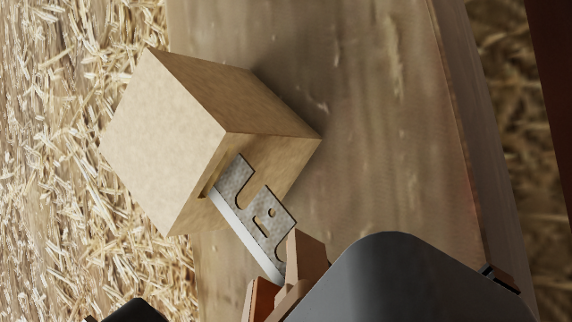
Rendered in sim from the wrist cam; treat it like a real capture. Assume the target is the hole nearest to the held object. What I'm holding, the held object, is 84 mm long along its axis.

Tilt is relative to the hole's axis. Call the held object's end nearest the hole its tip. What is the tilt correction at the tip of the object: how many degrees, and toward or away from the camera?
4° away from the camera
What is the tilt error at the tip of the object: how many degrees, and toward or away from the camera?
4° toward the camera
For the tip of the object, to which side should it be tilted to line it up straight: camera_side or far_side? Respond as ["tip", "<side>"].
["tip", "far_side"]
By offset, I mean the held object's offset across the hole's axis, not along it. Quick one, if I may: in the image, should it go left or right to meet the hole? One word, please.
left
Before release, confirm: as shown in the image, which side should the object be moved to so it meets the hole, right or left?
Left
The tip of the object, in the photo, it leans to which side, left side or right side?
right
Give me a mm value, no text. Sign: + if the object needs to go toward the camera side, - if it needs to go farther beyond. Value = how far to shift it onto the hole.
2.5
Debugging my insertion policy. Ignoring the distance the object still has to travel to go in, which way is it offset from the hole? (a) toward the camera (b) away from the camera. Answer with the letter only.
b
